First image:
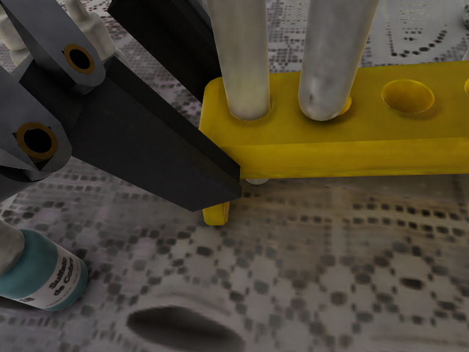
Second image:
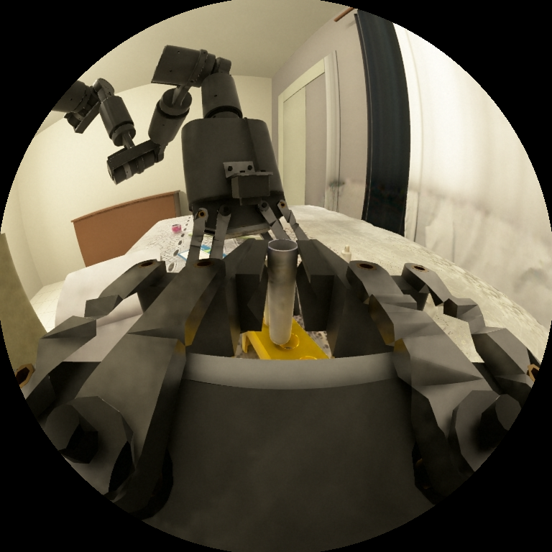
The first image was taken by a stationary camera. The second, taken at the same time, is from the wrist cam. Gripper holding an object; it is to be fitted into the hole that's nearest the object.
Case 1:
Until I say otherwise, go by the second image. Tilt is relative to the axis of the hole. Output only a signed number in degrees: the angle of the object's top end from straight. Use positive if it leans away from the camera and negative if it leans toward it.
-3
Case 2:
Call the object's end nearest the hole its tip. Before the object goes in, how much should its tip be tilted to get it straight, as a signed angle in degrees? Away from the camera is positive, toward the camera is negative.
-3°
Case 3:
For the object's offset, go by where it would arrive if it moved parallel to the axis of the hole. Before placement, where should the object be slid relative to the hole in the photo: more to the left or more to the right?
It should be slid more to the right.
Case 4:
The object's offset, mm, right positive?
-7 mm
